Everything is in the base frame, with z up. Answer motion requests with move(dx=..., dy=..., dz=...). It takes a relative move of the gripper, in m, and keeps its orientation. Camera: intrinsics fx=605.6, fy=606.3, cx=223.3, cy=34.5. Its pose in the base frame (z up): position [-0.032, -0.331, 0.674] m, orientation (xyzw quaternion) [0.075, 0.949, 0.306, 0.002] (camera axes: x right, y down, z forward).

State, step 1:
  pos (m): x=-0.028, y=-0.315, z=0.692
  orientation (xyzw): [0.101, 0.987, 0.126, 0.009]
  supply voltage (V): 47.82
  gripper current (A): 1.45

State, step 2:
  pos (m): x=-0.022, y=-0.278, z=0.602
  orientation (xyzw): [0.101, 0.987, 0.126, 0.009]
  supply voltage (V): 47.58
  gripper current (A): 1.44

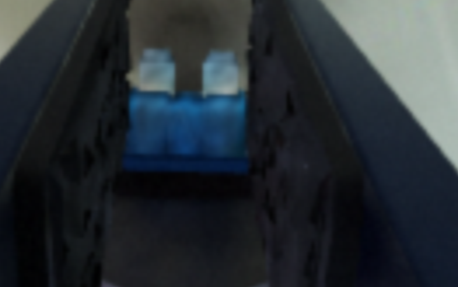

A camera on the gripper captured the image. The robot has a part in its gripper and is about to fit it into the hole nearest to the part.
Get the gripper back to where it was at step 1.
move(dx=-0.006, dy=-0.037, dz=0.090)

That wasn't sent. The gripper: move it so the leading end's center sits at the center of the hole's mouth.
move(dx=0.000, dy=0.002, dz=0.000)
